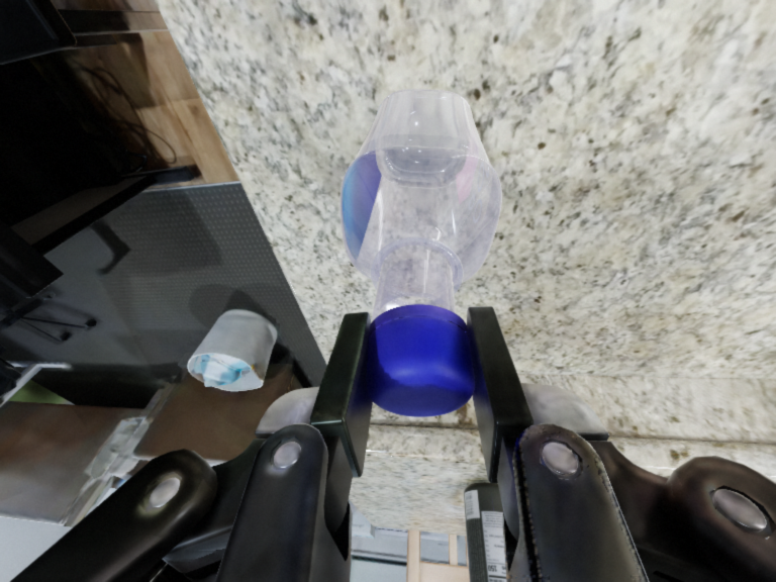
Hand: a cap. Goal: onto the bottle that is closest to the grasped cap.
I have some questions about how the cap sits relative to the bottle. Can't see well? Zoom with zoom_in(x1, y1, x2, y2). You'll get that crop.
zoom_in(350, 250, 530, 430)
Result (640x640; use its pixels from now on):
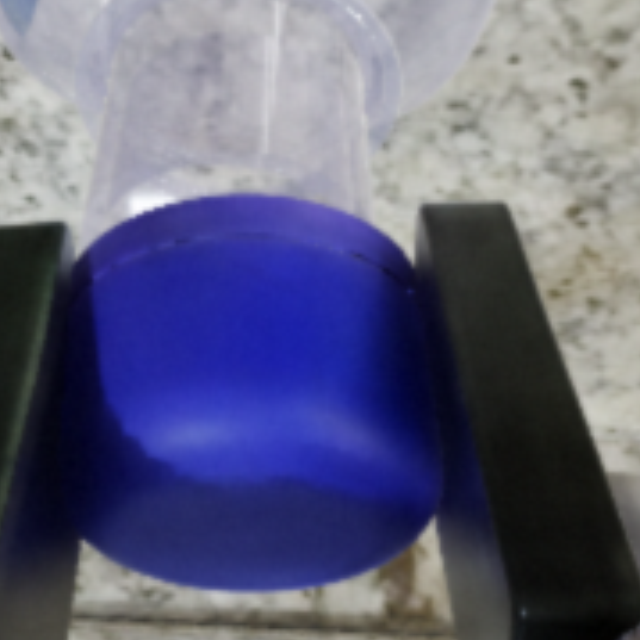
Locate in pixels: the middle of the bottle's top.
(226, 255)
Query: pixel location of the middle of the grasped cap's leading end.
(239, 304)
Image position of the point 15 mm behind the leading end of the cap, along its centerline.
(245, 467)
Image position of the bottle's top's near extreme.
(230, 146)
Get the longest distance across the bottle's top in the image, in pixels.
298 px
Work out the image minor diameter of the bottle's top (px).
195 px
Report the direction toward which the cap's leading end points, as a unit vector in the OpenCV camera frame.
[0.04, -0.74, 0.67]
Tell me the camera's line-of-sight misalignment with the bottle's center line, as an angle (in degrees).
49 degrees
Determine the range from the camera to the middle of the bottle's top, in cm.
9.0 cm
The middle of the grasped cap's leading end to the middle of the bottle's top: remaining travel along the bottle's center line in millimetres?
1.5 mm
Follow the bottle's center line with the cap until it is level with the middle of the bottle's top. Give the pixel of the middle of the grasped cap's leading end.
(240, 291)
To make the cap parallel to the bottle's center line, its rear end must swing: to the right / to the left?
Left
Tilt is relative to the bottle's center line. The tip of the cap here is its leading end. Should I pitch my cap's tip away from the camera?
Yes.
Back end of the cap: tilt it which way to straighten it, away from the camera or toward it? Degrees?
Toward the camera, 4°
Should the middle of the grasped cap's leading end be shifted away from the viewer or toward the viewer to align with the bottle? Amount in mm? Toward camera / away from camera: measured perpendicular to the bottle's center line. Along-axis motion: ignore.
Toward, 4.7 mm
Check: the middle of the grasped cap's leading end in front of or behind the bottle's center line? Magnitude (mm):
Behind, 4.7 mm
